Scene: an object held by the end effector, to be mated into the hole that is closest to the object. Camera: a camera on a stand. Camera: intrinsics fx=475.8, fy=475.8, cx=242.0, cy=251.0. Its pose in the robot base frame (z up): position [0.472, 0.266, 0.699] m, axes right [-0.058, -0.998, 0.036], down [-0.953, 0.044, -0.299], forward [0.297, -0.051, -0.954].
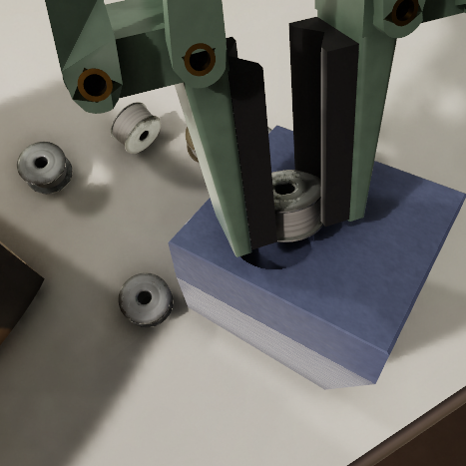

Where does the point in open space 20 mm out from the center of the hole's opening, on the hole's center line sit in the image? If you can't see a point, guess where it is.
[274, 189]
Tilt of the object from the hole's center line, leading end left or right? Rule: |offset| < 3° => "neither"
right
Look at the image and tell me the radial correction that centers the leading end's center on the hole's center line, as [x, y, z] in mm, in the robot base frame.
[-1.6, 4.8, 0.4]
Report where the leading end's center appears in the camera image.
[288, 221]
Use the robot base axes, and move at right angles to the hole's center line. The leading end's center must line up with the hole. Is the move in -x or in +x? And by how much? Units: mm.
-x, 1.6 mm
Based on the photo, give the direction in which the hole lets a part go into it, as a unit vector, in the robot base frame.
[-0.35, -0.04, -0.93]
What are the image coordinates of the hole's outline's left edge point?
[232, 234]
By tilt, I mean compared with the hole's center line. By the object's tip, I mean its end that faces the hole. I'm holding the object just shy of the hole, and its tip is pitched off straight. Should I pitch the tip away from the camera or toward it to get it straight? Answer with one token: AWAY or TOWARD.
AWAY
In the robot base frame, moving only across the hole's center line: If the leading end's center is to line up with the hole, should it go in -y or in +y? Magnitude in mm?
+y, 4.8 mm
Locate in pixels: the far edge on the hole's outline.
[274, 206]
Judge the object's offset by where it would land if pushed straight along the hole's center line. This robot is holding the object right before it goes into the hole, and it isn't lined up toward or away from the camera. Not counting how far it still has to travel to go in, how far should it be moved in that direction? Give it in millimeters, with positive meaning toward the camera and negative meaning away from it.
+2.3 mm
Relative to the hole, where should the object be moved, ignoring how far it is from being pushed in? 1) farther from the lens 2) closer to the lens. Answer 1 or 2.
2
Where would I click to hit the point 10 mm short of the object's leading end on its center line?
[285, 193]
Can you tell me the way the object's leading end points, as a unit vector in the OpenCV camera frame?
[0.14, 0.77, 0.63]
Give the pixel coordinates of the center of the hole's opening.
[272, 236]
